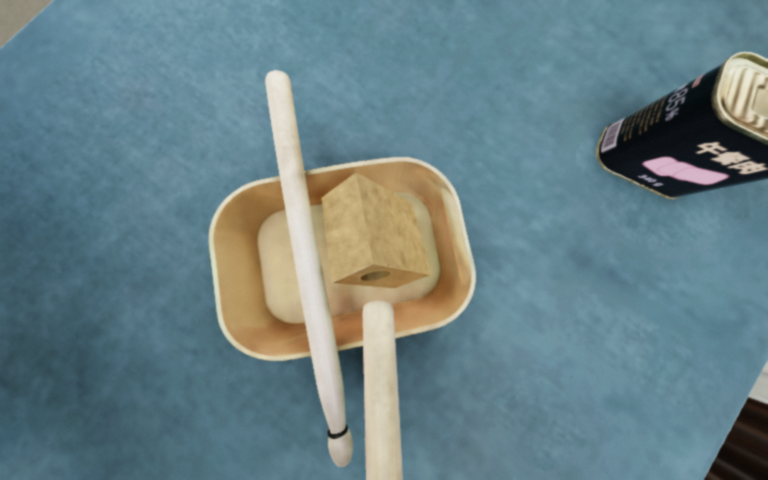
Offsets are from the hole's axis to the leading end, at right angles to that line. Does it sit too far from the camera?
No.
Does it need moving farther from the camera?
Yes.
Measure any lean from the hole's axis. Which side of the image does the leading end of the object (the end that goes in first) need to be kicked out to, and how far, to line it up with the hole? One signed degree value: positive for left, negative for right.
9°
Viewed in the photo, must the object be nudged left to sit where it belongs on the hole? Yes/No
No
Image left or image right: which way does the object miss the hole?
Image left
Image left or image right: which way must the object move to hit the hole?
Image right
